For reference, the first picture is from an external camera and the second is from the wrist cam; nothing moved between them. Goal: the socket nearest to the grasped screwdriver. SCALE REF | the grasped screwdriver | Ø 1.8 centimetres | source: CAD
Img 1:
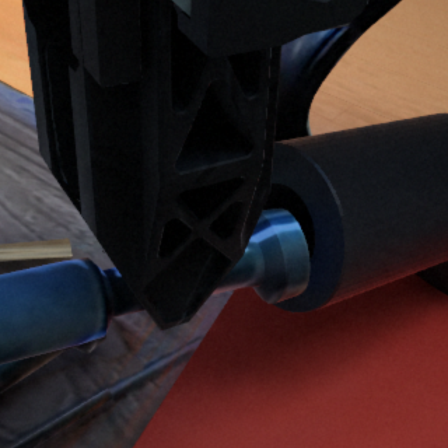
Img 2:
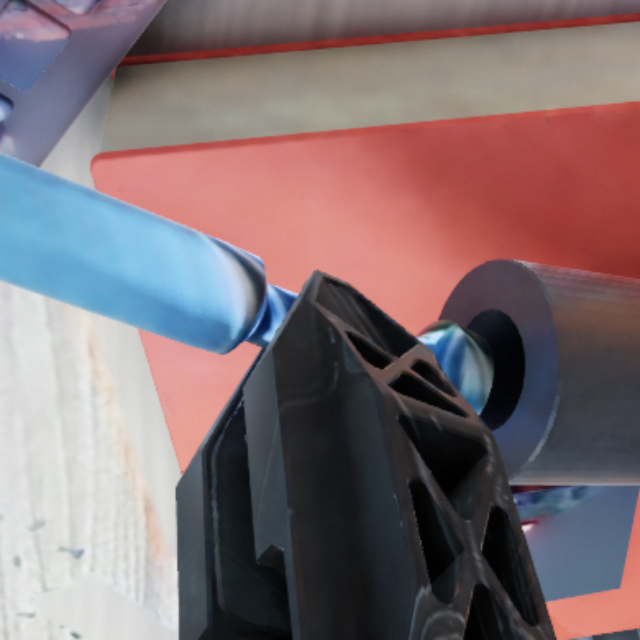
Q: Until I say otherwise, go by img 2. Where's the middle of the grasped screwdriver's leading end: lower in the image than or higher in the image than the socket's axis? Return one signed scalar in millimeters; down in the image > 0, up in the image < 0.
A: +3
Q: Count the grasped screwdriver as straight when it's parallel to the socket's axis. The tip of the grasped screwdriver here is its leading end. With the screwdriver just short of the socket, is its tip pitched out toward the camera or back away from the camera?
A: Back away from the camera
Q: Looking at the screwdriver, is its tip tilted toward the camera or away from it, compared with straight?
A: away
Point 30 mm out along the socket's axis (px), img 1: [156, 263]
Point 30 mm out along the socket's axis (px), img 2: [309, 356]
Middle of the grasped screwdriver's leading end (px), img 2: [456, 386]
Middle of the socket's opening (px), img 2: [487, 370]
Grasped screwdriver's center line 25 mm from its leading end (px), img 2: [322, 334]
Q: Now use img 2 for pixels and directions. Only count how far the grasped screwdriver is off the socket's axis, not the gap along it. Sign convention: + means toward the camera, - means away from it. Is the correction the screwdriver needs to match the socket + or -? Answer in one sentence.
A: The correction is +.
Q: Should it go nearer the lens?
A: Yes
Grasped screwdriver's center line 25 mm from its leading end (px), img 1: [166, 279]
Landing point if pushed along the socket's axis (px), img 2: [469, 387]
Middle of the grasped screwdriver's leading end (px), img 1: [286, 251]
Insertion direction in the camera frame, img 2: [0.82, 0.10, 0.57]
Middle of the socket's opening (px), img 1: [281, 229]
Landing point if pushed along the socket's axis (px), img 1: [296, 248]
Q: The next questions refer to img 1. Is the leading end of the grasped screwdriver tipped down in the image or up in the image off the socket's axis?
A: Down
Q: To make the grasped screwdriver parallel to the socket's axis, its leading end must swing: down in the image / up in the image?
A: Up
